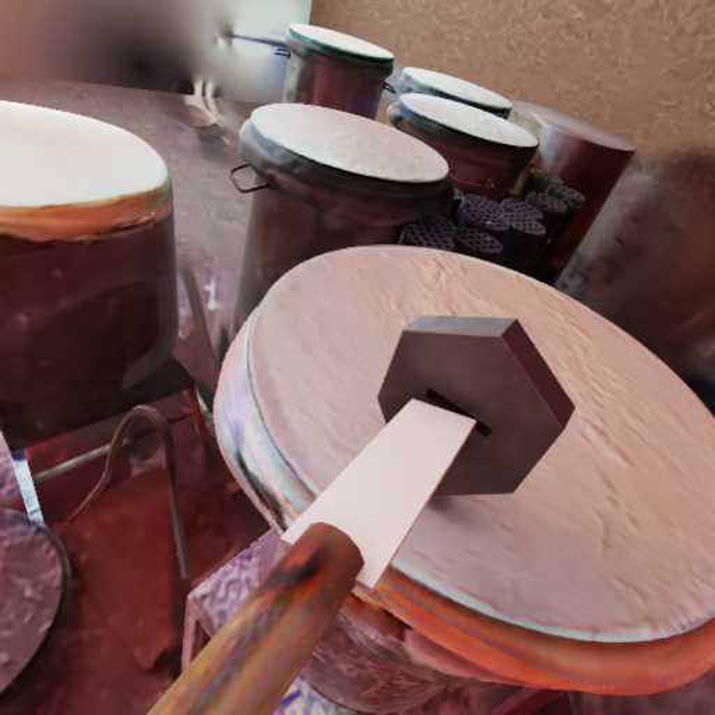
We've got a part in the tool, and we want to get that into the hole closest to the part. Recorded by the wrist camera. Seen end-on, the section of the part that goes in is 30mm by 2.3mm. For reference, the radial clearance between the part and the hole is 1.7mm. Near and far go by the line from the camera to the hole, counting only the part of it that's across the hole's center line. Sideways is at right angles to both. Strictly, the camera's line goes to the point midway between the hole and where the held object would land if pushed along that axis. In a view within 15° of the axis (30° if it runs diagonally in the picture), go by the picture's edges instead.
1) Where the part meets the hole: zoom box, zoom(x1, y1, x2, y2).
zoom(260, 280, 560, 580)
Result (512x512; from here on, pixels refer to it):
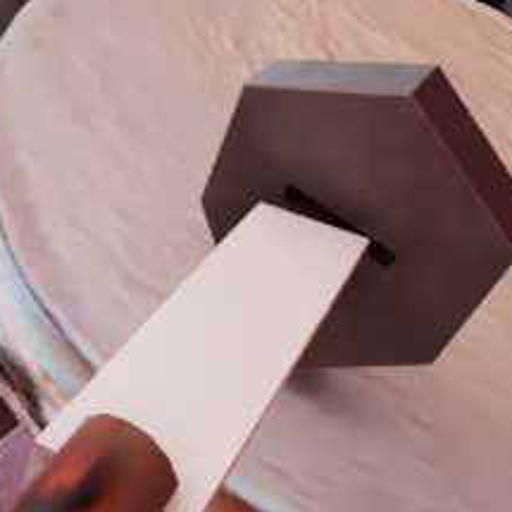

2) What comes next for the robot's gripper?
Swing the part's tail end 3 deg to the left and 7 deg away from the viewer, pivoting on its leading end. Turn it 15 deg clockwise, as seen from its tail end. Move the part 5.1 mm to the right and 1.6 mm away from the viewer. Then push it straight in.

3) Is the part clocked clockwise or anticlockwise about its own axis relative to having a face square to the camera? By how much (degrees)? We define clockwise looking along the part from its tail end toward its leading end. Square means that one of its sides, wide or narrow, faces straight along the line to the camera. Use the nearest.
Anticlockwise, 22 deg
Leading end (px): (312, 223)
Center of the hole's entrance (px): (337, 225)
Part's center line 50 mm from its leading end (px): (229, 333)
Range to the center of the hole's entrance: 21.1 cm
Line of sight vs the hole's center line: 41 deg
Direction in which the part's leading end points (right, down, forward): [0.49, -0.36, 0.79]
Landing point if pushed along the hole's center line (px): (325, 208)
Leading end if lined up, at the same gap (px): (324, 240)
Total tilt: 8 deg
